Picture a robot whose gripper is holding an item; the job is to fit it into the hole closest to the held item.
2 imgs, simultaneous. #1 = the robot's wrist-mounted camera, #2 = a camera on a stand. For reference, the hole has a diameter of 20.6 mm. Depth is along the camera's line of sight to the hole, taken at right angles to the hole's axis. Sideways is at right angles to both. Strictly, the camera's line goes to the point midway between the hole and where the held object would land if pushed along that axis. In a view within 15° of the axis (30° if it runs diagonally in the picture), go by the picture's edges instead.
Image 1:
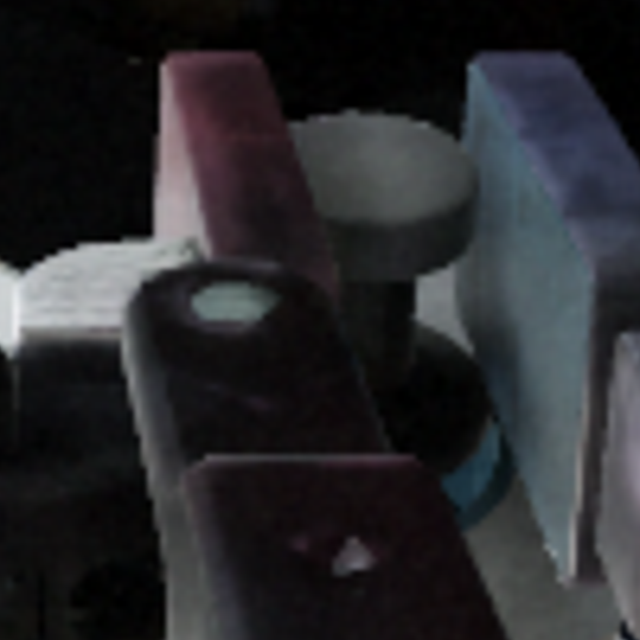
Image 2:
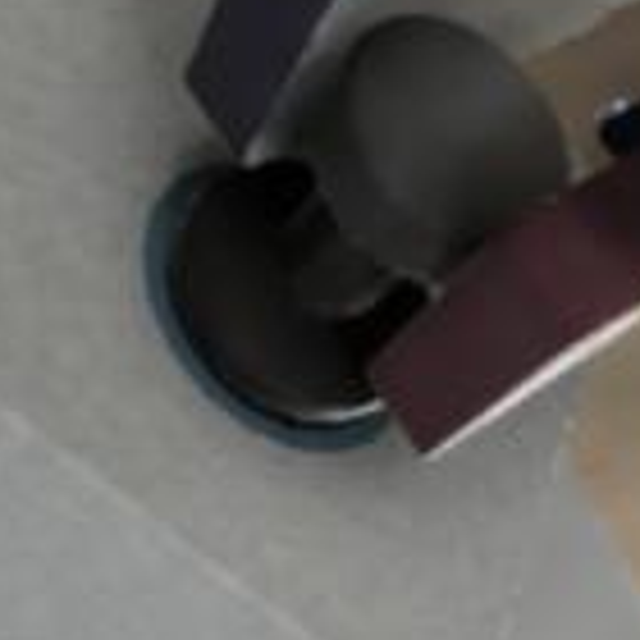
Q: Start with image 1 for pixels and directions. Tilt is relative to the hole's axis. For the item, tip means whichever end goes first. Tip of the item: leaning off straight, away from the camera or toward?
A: Toward
